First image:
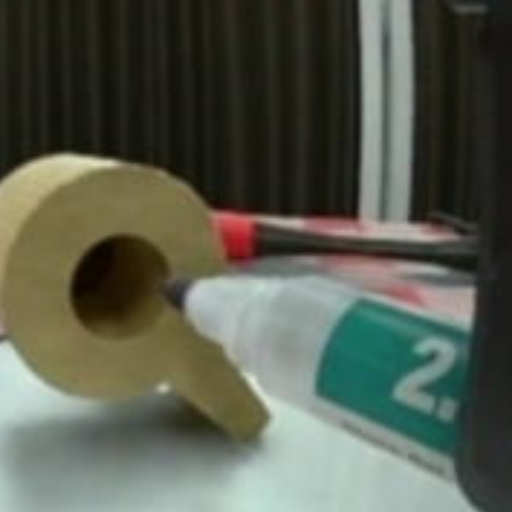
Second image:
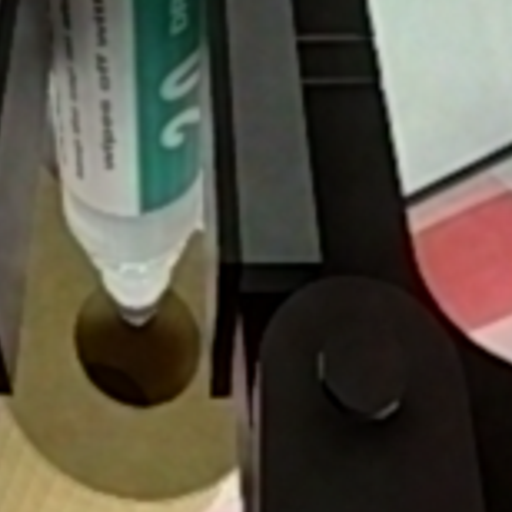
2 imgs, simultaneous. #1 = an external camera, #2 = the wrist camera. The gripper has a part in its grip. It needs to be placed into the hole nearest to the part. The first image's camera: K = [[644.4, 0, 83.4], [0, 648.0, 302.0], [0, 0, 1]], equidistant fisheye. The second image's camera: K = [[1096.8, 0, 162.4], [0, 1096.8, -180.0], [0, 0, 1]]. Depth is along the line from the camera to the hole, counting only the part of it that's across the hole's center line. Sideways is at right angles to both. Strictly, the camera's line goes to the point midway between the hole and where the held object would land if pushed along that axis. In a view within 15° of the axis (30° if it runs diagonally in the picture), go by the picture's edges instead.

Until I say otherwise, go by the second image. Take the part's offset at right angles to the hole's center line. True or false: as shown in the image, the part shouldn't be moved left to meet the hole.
True

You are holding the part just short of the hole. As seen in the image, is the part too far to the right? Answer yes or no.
No

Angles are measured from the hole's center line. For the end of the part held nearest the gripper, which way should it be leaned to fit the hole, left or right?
right

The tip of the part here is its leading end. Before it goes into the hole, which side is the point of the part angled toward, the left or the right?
It's angled toward the right.

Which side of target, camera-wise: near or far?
Near.
